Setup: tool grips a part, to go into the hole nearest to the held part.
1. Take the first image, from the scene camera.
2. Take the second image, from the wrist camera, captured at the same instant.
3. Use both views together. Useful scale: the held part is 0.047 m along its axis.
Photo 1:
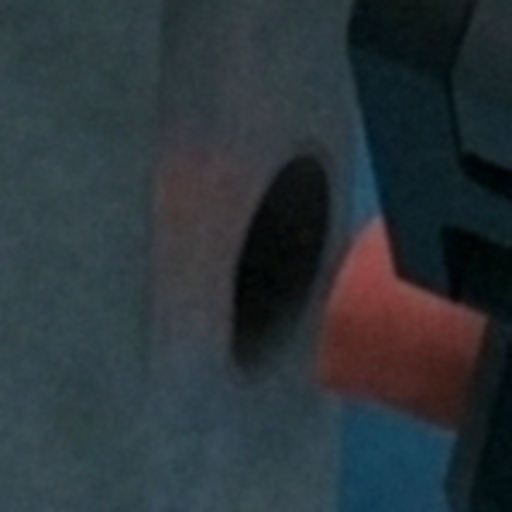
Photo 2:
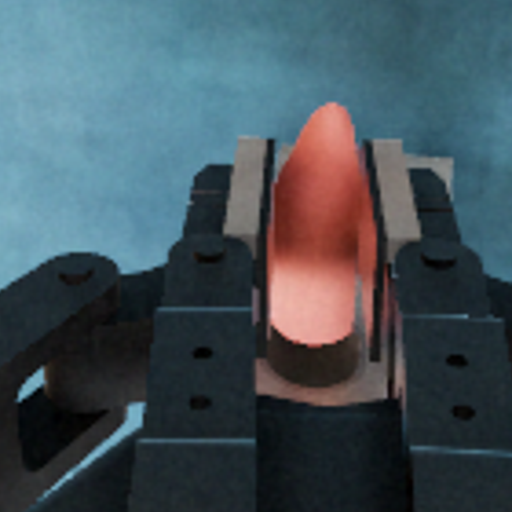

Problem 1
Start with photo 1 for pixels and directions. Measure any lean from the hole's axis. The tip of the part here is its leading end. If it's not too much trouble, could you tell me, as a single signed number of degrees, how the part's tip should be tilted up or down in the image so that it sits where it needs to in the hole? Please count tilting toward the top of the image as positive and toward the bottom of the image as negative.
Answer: -3°
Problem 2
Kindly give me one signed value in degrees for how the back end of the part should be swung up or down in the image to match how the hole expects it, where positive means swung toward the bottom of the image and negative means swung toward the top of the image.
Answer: -3°
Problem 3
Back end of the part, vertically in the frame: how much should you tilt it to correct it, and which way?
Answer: 3°, up
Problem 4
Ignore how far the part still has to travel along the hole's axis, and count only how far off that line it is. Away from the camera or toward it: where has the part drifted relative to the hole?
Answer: Away from it
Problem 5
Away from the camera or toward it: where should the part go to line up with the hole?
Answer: Toward it
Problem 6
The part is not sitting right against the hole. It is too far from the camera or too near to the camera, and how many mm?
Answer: Too far from the camera, by 1.4 mm.
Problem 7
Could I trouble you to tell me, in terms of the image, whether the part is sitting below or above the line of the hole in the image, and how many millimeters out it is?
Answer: Below, 1.5 mm
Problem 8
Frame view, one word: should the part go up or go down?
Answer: up
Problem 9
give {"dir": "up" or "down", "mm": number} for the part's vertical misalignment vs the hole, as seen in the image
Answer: {"dir": "down", "mm": 1.5}
